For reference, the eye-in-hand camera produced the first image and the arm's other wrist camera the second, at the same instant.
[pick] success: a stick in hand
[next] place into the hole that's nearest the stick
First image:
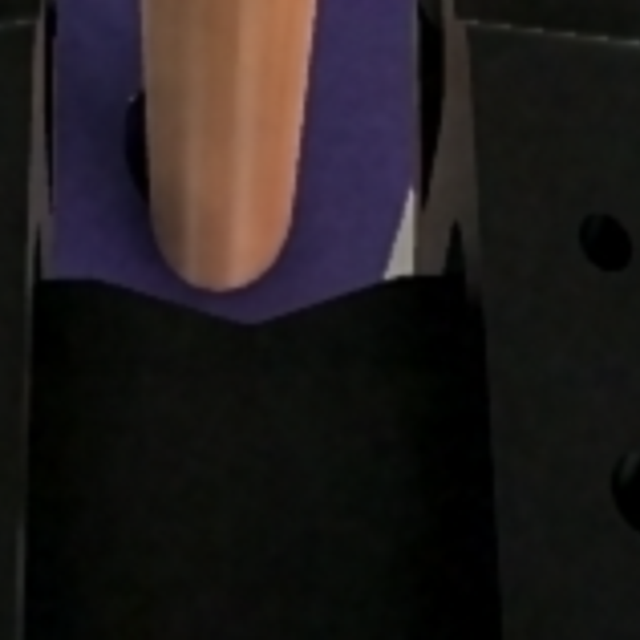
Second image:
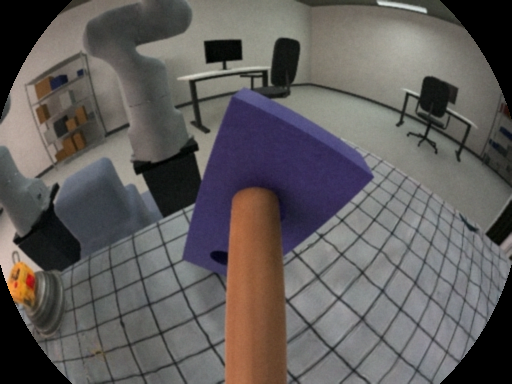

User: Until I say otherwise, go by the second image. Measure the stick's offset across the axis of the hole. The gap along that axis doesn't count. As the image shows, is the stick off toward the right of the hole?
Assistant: No
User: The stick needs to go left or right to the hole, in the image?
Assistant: Right
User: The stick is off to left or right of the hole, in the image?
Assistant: Left
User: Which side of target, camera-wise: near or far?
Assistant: Near.
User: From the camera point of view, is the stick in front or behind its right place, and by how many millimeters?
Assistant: In front, 11 mm
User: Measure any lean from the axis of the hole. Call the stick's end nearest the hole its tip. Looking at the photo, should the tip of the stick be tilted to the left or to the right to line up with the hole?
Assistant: To the right.
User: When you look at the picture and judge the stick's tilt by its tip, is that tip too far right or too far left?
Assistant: The tip is too far left.
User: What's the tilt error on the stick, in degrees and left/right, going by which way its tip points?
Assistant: 10° left
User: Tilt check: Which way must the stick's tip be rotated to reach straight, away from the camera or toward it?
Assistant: The tip must be rotated 11° away from the camera.
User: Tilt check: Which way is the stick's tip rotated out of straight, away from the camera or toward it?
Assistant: The tip is rotated 11° toward the camera.
